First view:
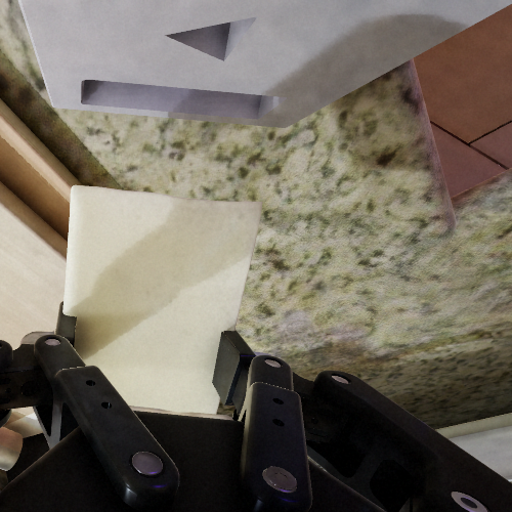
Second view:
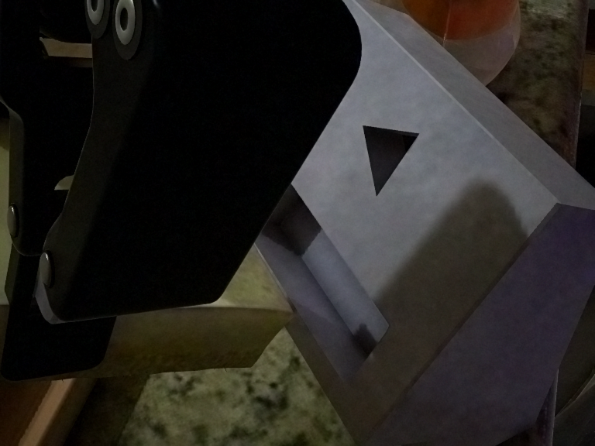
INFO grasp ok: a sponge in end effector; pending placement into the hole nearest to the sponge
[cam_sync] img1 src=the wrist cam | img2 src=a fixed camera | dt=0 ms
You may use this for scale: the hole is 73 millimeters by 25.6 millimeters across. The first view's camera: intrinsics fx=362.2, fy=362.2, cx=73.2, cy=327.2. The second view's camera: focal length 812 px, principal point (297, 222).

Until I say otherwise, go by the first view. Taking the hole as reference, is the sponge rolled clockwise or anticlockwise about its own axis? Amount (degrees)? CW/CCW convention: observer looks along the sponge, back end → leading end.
clockwise, 0.9°

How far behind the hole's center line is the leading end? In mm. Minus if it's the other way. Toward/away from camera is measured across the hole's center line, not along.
-5.1

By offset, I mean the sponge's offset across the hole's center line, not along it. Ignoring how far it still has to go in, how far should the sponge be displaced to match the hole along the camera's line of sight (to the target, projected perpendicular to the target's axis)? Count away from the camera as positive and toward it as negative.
+5.1 mm

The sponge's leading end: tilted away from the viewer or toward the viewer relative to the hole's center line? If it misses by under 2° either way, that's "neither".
neither

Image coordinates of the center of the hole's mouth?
(176, 100)

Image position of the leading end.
(161, 195)

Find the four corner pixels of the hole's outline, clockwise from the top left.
(79, 78), (290, 96), (258, 119), (81, 104)

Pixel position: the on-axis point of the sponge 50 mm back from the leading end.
(144, 319)

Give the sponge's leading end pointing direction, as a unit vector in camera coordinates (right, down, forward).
[0.09, -0.96, -0.27]

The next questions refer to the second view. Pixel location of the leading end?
(223, 245)

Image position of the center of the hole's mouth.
(308, 267)

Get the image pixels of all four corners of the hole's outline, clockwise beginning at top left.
(276, 162), (392, 325), (345, 387), (241, 221)

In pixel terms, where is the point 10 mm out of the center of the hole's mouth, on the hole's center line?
(283, 265)

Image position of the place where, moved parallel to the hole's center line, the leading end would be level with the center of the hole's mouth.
(315, 253)

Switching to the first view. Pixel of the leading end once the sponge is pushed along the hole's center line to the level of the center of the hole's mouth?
(176, 95)
